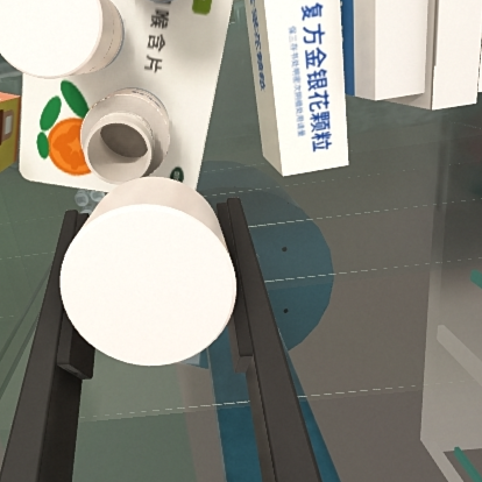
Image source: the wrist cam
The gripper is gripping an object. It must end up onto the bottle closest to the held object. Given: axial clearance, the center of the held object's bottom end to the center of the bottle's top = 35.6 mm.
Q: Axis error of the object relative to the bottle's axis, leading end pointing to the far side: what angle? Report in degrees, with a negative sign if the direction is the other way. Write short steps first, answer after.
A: If it were straight, the object would be seen about 29° from end-on
It's seen about 24° from end-on
Its back end leans 29 - 24 = 5° to the near side, so its leading end points to the far side
Answer: 5

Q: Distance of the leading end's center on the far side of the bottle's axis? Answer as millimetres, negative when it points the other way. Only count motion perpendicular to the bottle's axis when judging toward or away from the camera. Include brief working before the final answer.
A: Leading end at (154, 241), bottle at (117, 153)
Gap along the axis ≈ 35.6 mm
Pushed straight on, it lands at (157, 196)
Its miss has a component of 32.6 px to the far side
Scale that way ≈ 2.41 px/mm
Offset = 32.6 / 2.41 = 13.5 mm
Answer: 13.5

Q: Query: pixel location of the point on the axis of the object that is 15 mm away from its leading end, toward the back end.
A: (150, 266)

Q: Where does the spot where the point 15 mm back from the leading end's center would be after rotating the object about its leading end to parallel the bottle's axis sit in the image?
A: (151, 270)
